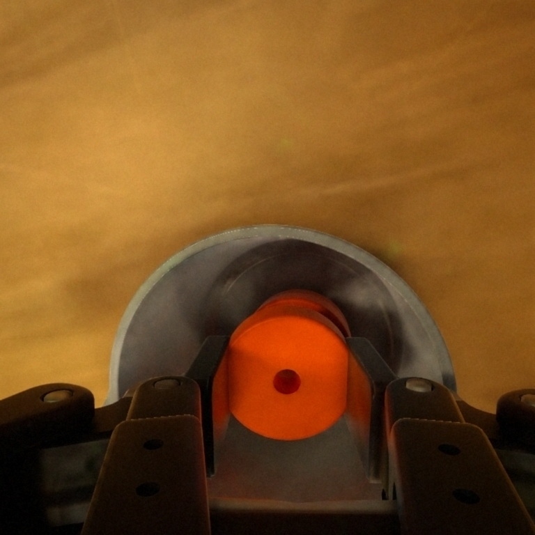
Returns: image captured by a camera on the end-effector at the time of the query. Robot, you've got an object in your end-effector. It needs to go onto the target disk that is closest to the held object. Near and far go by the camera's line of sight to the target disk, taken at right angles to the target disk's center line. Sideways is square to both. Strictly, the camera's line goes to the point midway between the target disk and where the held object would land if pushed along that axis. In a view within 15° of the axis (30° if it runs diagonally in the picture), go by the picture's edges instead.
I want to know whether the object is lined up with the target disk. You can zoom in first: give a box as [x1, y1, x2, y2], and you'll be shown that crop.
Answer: [150, 210, 410, 470]
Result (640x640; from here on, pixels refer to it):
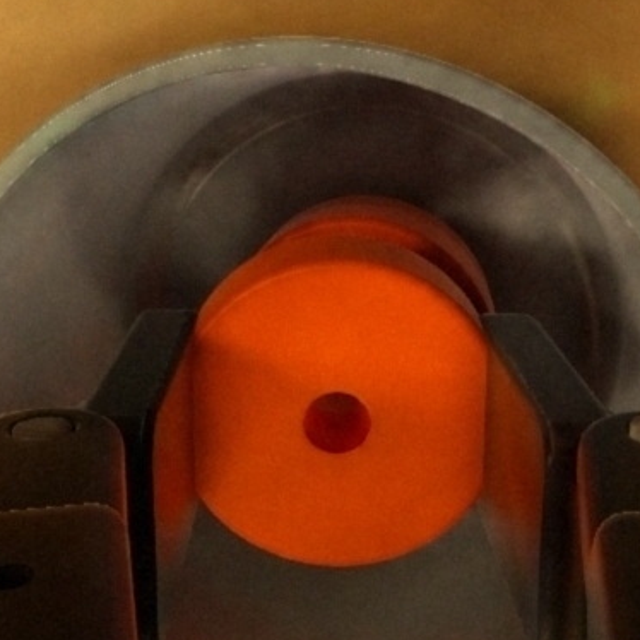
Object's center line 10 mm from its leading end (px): [339, 420]
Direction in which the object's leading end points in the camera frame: [0.02, -0.22, 0.97]
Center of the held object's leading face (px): [337, 380]
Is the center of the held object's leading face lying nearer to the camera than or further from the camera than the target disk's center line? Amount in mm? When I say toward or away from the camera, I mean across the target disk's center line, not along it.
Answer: 1.5 mm nearer
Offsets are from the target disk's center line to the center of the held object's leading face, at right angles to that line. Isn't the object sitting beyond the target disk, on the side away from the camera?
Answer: No
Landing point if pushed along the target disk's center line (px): [353, 343]
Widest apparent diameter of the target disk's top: 284 px
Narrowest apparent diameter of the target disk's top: 263 px
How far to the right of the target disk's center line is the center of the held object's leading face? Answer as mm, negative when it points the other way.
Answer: -0.8
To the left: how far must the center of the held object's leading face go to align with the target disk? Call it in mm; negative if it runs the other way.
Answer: -0.8
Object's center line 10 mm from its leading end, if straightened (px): [323, 412]
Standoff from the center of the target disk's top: 14.1 mm
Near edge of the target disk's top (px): [407, 228]
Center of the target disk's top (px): [354, 355]
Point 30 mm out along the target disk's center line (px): [316, 448]
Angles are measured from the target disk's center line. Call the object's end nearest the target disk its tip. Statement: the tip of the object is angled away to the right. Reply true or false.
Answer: false
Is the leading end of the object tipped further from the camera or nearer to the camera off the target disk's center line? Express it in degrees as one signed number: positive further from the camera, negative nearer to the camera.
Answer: -1
